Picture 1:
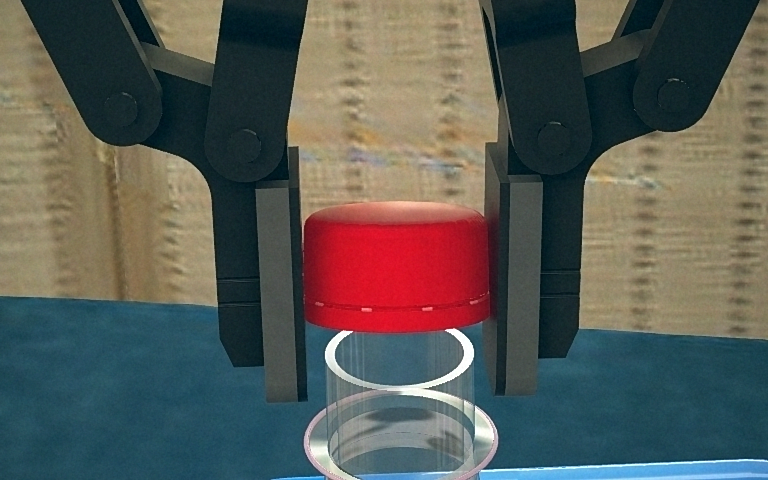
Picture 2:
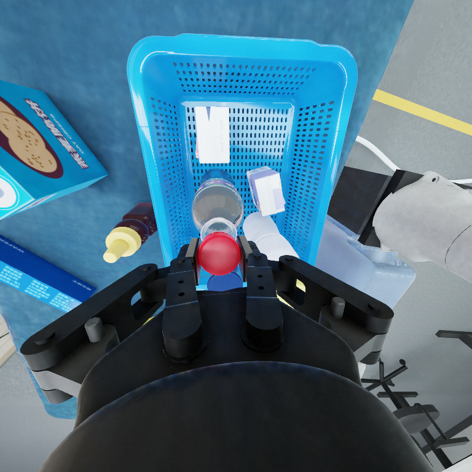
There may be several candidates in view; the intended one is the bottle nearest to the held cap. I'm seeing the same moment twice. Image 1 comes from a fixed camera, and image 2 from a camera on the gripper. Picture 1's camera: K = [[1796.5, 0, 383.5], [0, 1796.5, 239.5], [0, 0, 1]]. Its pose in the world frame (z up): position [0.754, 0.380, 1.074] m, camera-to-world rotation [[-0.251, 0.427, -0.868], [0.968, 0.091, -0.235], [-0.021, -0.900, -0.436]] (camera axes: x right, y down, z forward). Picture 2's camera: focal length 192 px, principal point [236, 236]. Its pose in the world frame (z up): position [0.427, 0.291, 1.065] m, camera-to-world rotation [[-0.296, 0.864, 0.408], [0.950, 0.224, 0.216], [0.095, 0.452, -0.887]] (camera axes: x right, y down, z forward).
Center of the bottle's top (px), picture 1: [399, 352]
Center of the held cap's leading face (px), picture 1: [396, 315]
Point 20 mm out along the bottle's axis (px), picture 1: [397, 244]
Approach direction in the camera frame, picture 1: [0.02, 0.90, 0.44]
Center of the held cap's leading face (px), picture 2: [219, 250]
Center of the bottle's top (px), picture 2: [219, 244]
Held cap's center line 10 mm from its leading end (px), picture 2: [219, 253]
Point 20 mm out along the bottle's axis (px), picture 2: [219, 257]
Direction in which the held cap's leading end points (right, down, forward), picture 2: [-0.11, -0.16, 0.98]
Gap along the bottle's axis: 7.7 mm
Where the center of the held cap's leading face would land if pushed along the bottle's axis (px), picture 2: [218, 245]
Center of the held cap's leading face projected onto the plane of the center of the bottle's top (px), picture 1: [397, 356]
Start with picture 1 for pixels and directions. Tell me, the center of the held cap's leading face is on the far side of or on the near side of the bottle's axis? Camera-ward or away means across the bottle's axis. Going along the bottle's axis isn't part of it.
Near side
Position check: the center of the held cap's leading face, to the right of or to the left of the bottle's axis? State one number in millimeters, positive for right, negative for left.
-0.3
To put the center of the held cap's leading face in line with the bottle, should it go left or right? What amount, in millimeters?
Right, 0.3 mm
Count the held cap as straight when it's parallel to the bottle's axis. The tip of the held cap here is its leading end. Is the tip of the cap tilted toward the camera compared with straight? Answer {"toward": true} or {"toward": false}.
{"toward": true}
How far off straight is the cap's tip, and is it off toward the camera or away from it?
18°, toward the camera
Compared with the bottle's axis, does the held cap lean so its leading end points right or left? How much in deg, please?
0°
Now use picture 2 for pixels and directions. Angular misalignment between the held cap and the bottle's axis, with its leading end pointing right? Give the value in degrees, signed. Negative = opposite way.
-1
